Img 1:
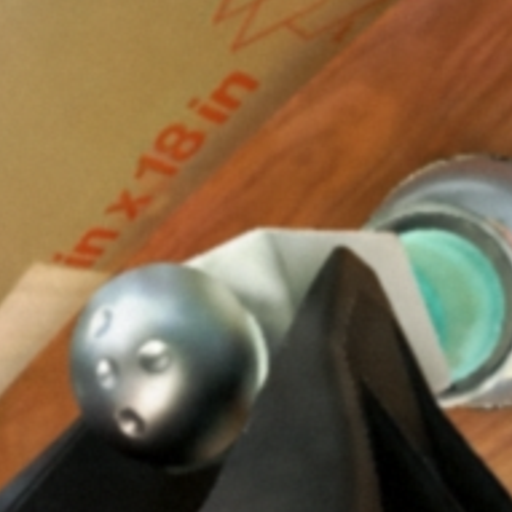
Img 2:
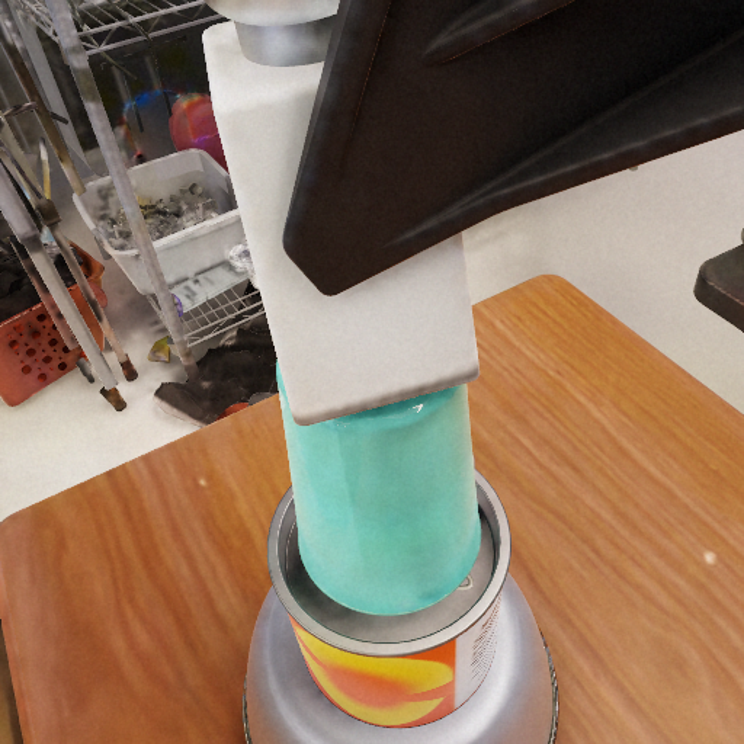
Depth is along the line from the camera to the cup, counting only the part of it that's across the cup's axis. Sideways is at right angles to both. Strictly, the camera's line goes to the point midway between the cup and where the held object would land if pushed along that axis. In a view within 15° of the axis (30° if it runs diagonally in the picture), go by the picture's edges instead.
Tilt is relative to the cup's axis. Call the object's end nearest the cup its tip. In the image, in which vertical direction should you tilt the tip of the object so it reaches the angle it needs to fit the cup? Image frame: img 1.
Up
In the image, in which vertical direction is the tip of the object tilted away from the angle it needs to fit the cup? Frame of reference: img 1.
Down
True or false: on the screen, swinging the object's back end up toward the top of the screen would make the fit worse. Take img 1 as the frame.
True
